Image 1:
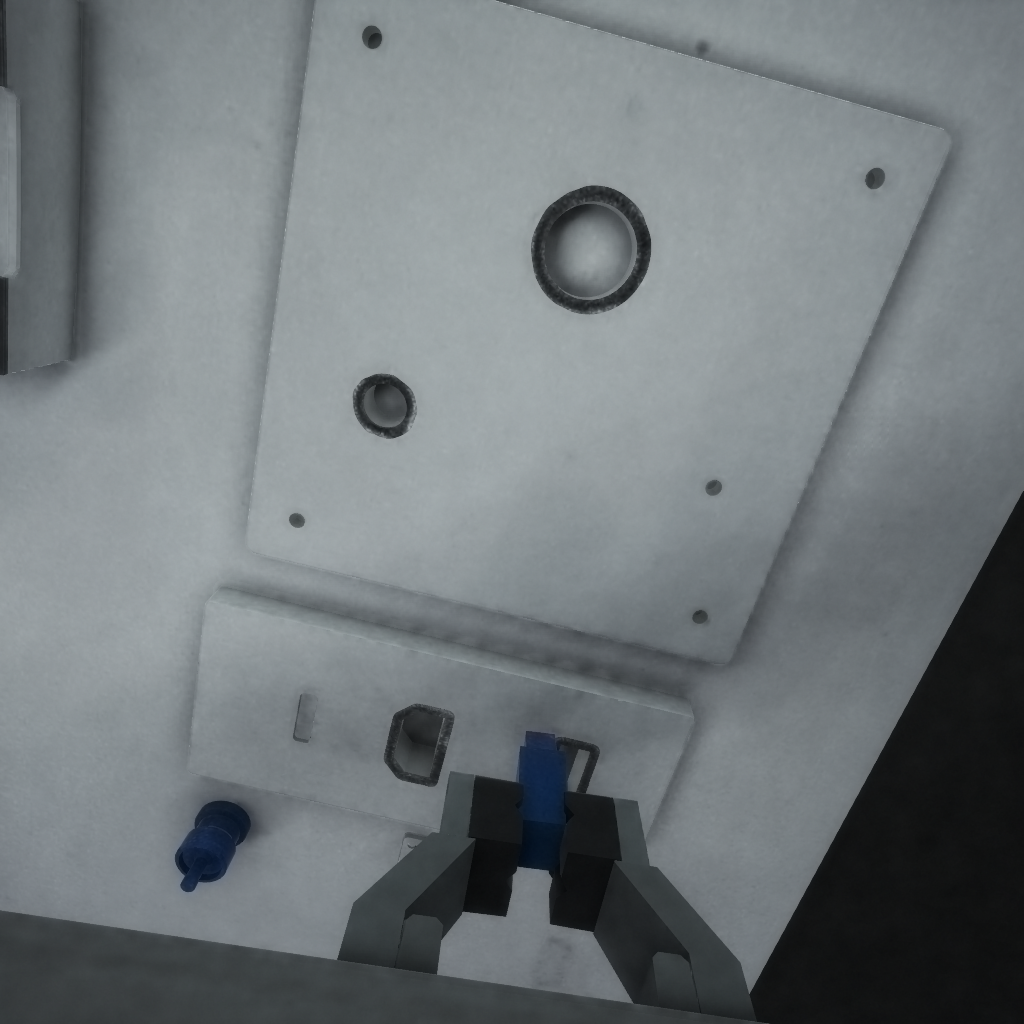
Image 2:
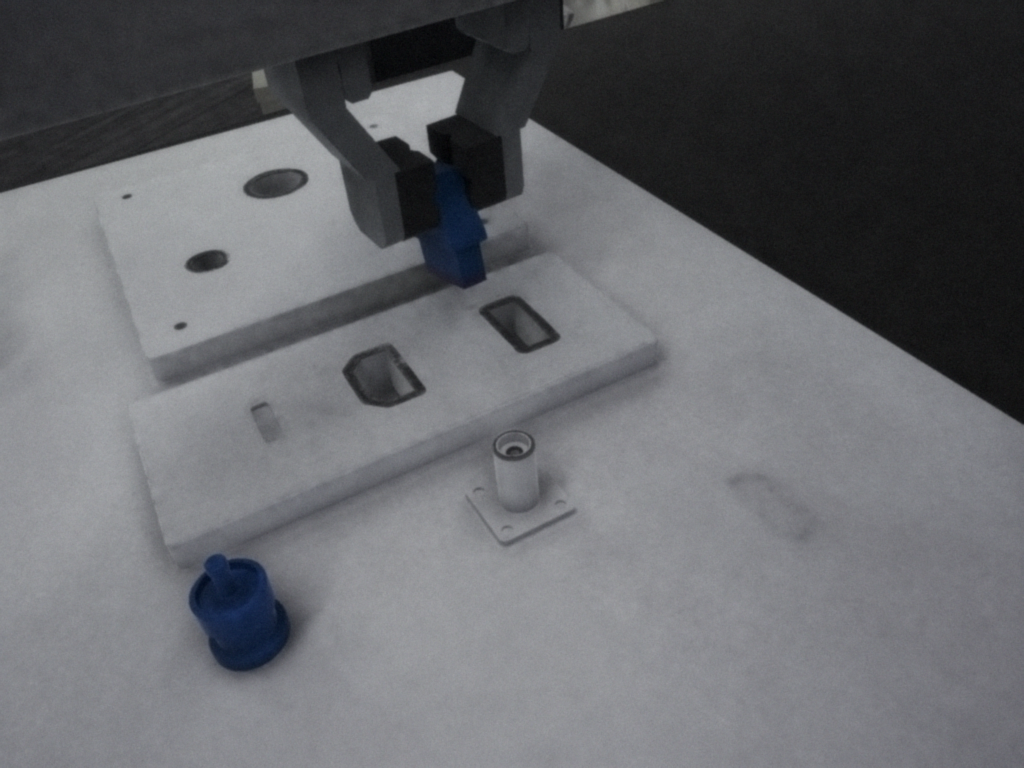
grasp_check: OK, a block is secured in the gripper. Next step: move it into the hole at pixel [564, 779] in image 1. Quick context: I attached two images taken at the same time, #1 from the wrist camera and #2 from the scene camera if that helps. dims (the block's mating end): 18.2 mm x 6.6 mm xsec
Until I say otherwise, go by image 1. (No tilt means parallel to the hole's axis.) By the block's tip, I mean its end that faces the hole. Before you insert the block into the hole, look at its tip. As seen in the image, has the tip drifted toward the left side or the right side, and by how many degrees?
The left side, 2.2 degrees

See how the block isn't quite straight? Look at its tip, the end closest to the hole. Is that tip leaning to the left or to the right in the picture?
Left

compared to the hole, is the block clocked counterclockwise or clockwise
counterclockwise

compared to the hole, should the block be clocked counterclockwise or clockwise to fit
clockwise

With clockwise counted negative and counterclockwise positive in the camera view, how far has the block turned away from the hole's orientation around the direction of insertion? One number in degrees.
+6.9°

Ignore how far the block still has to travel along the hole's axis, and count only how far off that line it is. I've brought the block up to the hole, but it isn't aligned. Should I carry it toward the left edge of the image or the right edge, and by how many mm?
The right edge, 6.9 mm

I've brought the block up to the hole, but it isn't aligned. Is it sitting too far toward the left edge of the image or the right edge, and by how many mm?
The left edge, 6.9 mm

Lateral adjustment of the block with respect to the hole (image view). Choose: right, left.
Right

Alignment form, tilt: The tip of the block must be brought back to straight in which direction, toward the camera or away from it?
The tip must be brought back 10.5° toward the camera.

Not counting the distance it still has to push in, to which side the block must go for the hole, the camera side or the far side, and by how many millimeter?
To the far side, 13.4 mm.

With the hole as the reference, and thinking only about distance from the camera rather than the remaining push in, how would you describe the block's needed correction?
Further from the camera

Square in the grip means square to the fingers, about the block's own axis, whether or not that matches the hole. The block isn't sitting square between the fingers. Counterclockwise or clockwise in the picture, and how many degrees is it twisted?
Counterclockwise, 2.4°

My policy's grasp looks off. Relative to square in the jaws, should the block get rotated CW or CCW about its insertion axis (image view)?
CW
